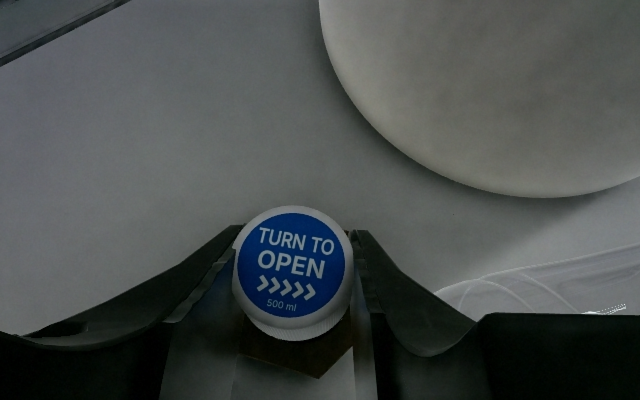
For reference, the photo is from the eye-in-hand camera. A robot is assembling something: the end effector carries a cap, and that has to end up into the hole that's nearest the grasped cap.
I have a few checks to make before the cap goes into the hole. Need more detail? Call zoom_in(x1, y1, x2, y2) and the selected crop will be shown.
zoom_in(220, 220, 400, 400)
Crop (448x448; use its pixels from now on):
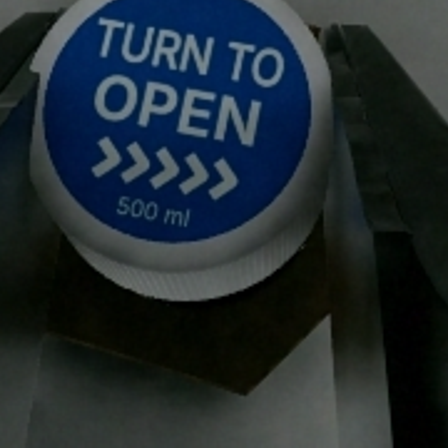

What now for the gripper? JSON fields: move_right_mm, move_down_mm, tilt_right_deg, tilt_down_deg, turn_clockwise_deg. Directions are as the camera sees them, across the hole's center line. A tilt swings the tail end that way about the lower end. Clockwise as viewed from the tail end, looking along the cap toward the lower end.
{"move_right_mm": -0.1, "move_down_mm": -0.4, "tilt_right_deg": 2, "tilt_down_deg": 7, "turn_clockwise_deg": 0}

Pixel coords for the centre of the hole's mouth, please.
(197, 178)

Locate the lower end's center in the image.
(189, 154)

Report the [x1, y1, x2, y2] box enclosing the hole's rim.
[71, 54, 322, 308]

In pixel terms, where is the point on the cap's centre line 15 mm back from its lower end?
(178, 116)

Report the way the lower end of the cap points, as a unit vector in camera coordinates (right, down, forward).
[0.02, 0.38, 0.93]

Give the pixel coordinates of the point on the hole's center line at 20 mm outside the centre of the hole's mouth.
(191, 160)

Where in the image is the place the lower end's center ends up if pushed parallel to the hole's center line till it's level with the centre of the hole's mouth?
(197, 181)
